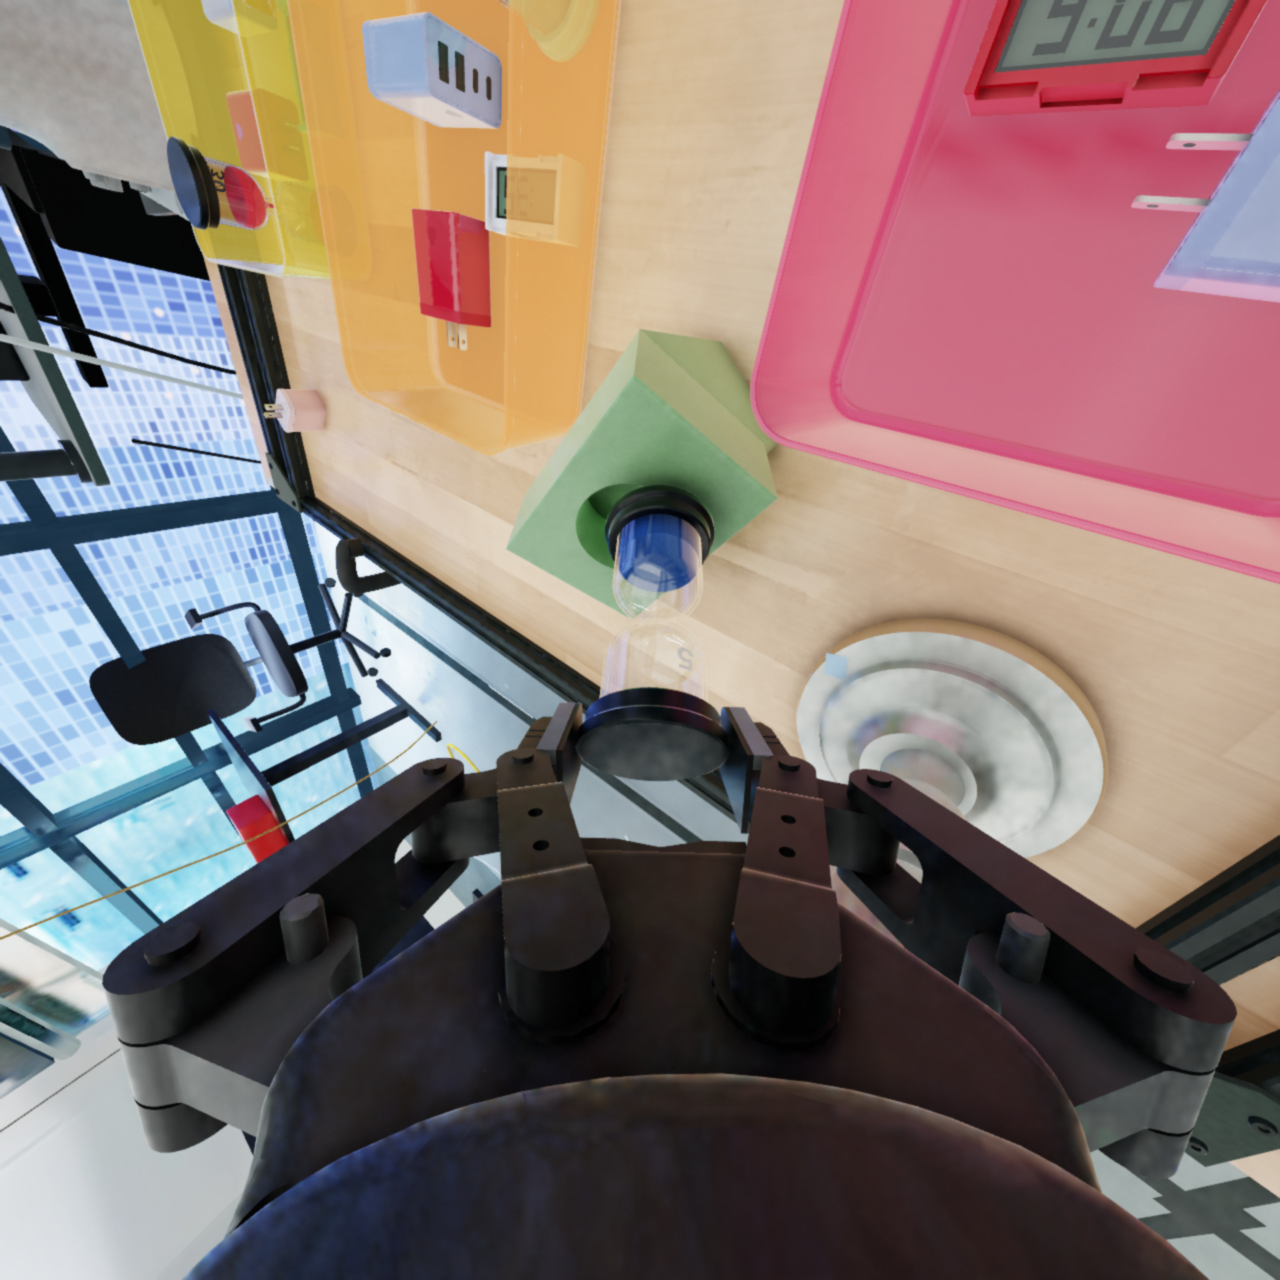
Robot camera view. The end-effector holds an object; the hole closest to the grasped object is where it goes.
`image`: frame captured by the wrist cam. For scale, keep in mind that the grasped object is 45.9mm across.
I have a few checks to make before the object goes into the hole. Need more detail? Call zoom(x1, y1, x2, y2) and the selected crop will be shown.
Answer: zoom(360, 320, 880, 840)
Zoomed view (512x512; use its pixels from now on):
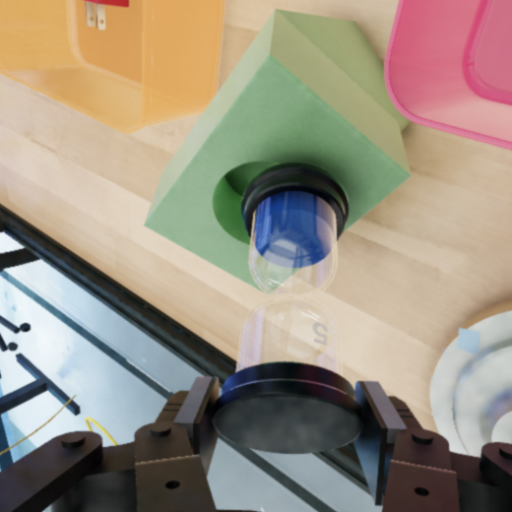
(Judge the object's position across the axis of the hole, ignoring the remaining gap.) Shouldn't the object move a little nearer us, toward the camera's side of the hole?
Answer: No
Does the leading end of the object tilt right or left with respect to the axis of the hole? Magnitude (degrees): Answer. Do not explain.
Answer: right, 0.1°
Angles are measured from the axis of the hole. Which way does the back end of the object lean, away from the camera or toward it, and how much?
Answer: Away from the camera, 3.6 degrees.
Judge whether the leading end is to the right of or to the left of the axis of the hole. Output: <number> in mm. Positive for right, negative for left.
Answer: 13
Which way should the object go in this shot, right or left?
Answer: It should go left.
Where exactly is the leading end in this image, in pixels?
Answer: (294, 206)
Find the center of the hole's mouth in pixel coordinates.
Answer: (264, 207)
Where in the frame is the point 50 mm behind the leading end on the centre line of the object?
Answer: (291, 296)
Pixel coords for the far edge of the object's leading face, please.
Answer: (291, 244)
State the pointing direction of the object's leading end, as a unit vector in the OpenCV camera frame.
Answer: [0.05, -0.81, 0.59]
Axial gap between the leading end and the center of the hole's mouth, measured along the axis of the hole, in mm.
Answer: 8 mm
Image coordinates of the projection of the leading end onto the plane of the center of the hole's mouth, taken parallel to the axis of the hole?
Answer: (295, 194)
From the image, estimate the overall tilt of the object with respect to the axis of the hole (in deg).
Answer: 3.6°
